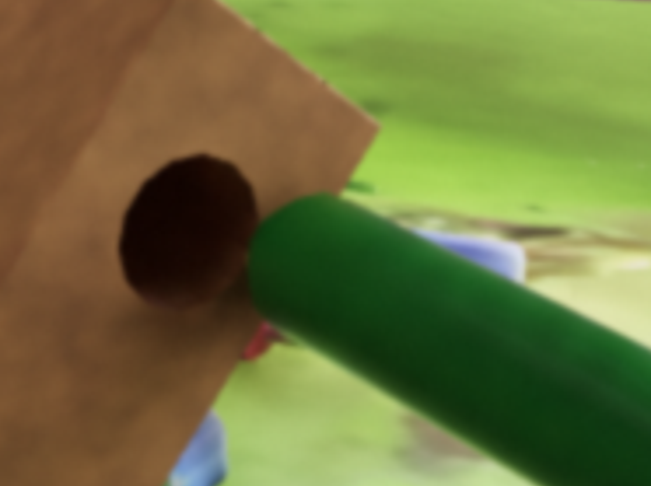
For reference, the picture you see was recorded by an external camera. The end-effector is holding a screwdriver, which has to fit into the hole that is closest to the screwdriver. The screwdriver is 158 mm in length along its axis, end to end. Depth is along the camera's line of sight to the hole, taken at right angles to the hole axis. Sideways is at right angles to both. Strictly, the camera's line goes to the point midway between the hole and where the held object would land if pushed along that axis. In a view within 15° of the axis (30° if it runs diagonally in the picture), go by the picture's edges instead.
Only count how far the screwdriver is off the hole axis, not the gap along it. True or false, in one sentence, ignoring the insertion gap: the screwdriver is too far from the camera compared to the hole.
True, it is too far from the camera.

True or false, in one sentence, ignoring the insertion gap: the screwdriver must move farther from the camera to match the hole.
False, it must not move farther from the camera.
